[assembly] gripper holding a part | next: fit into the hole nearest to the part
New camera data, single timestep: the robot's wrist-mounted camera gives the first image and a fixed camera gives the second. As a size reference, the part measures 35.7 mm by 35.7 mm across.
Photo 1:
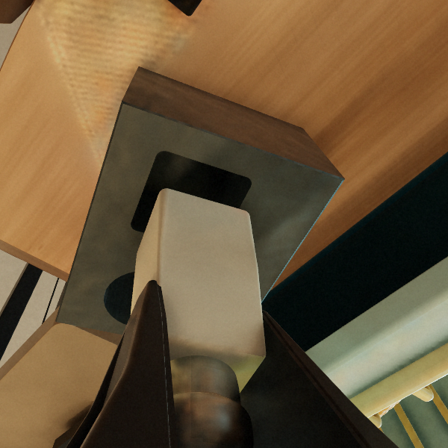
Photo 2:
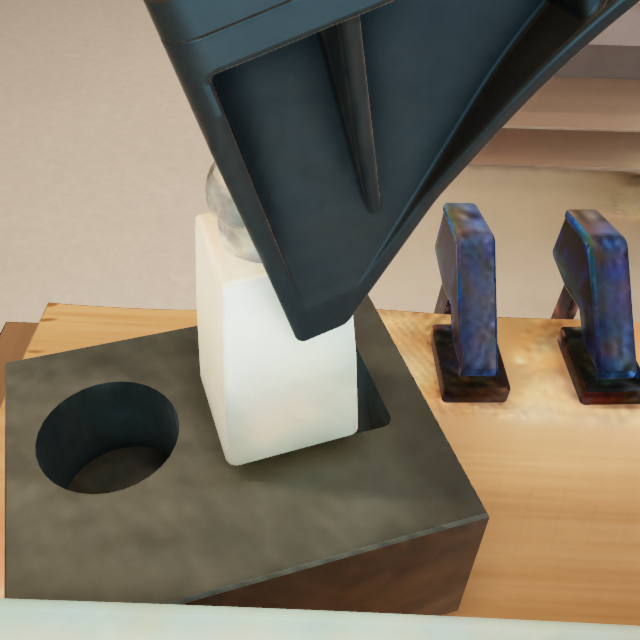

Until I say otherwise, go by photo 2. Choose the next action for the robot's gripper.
Shift the part 9 mm right and 7 mm to the far side. Then slide it straight in.

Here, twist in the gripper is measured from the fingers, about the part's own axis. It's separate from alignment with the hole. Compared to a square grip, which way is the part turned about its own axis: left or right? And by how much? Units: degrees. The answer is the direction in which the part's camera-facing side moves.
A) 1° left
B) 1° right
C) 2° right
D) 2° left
C

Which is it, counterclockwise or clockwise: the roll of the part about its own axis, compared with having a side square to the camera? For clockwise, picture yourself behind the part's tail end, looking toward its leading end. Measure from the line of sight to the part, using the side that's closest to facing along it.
counterclockwise
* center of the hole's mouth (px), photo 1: [189, 204]
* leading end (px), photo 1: [191, 234]
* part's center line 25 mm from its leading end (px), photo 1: [192, 284]
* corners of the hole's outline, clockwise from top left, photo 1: [158, 148], [254, 179], [215, 251], [128, 228]
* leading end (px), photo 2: [276, 402]
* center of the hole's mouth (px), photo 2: [308, 389]
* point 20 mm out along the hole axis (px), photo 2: [309, 339]
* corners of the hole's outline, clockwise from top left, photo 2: [230, 356], [349, 332], [394, 424], [260, 456]
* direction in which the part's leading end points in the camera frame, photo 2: [-0.01, 0.74, 0.67]
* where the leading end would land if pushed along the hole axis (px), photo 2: [276, 409]
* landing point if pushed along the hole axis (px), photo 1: [191, 228]

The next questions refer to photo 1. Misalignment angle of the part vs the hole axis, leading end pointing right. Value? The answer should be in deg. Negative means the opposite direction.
1

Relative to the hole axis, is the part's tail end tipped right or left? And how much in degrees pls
1° left
